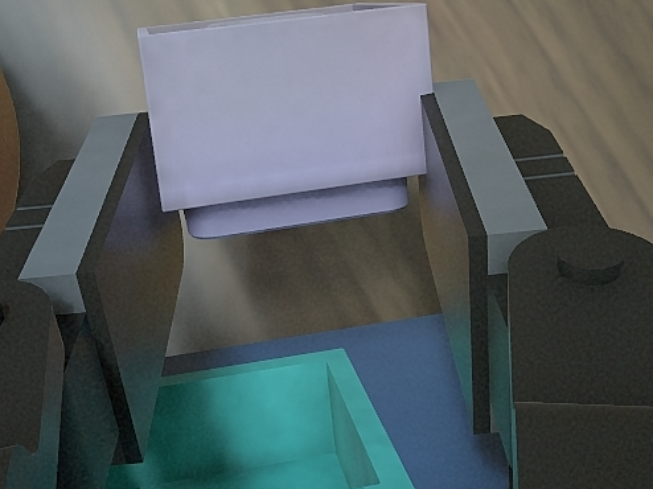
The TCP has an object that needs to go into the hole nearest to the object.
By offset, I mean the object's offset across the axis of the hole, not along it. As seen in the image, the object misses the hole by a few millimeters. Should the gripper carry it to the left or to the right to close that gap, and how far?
To the left, 12 mm
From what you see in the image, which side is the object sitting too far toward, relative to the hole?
The right
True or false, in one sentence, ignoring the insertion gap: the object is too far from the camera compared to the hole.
True, it is too far from the camera.
